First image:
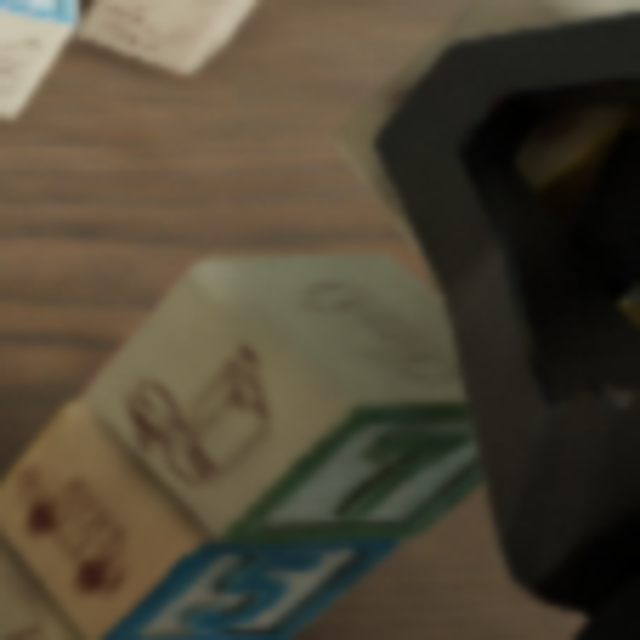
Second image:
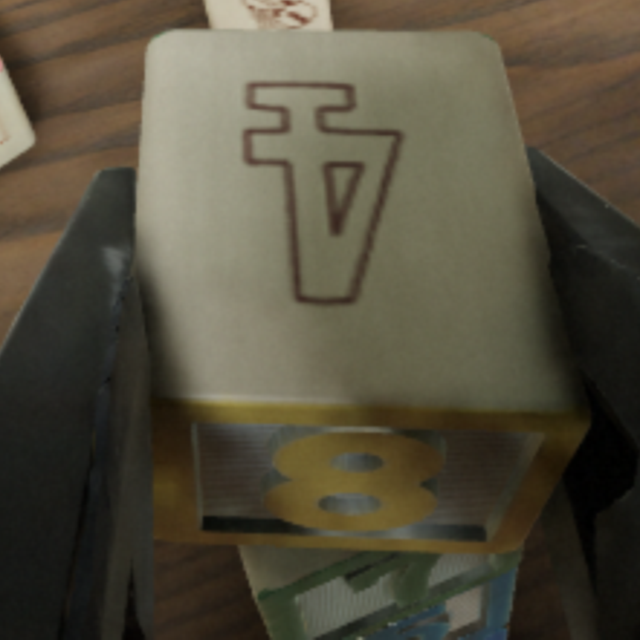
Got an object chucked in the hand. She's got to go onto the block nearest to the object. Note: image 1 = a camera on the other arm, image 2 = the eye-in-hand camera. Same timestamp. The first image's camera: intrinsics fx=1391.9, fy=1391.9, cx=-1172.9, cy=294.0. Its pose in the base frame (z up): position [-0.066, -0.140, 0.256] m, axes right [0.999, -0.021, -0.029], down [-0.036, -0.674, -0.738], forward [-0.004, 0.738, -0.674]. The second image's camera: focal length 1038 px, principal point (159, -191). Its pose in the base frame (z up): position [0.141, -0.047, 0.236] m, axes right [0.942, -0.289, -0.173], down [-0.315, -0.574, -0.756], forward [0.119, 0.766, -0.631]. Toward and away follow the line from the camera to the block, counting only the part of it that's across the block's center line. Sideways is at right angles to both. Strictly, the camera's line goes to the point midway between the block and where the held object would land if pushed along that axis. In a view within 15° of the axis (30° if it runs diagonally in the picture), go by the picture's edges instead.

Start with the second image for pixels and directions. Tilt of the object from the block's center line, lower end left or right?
Left
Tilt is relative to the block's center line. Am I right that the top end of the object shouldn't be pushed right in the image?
Yes
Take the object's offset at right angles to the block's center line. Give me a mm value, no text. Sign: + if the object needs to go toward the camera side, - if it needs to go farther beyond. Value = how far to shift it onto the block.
-5.4
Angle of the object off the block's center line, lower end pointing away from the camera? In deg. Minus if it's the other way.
0.7
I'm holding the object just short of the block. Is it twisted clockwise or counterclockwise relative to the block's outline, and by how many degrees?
Clockwise, 19.6 degrees.
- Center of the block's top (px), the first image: (377, 323)
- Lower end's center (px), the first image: (502, 239)
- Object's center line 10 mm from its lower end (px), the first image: (577, 180)
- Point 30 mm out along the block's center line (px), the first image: (549, 152)
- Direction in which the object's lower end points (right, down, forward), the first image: [-0.09, 0.71, 0.70]
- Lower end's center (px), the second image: (317, 359)
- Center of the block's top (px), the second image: (333, 382)
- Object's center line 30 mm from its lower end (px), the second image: (337, 189)
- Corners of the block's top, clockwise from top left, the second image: (165, 300), (391, 212), (533, 480), (259, 599)
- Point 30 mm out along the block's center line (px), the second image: (311, 248)
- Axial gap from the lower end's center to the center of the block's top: 19.7 mm
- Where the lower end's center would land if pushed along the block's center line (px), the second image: (331, 438)
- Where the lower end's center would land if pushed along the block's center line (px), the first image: (390, 348)
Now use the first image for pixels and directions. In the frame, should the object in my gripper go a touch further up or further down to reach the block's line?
up
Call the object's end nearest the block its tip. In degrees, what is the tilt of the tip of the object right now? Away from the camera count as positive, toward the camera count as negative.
-4.5°
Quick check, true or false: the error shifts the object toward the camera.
True
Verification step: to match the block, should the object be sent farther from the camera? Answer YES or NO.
YES
